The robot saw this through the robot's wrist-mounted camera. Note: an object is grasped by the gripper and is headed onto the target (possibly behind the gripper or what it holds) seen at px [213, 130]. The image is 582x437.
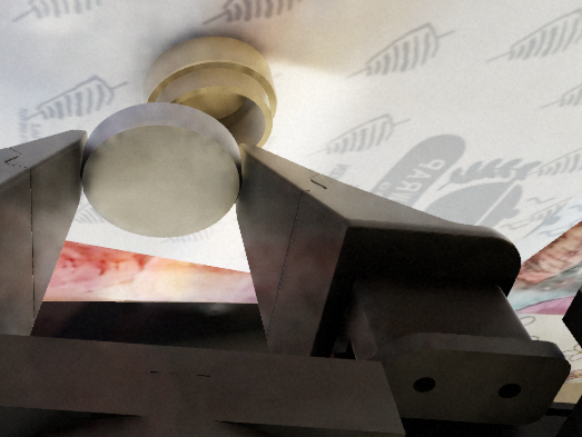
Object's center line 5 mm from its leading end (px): (161, 177)
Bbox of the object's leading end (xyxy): [83, 100, 240, 216]
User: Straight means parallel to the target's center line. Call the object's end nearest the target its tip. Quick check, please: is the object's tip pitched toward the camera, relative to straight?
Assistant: No
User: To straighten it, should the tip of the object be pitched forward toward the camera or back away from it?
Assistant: The tip should be pitched forward toward the camera.
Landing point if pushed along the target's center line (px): (157, 110)
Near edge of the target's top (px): (209, 86)
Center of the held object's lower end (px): (161, 163)
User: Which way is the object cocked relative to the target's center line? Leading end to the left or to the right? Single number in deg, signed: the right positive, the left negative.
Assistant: 5
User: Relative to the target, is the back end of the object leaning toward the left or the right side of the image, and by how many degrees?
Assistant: Toward the left side, 5 degrees
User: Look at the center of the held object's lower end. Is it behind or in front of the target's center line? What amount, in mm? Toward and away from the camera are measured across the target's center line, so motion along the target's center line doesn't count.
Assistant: In front, 10 mm
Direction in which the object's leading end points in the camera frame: [0.03, -0.70, 0.72]
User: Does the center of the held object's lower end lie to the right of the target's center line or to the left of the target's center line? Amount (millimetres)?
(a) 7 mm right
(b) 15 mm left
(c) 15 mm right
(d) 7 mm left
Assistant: b
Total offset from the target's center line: 18 mm
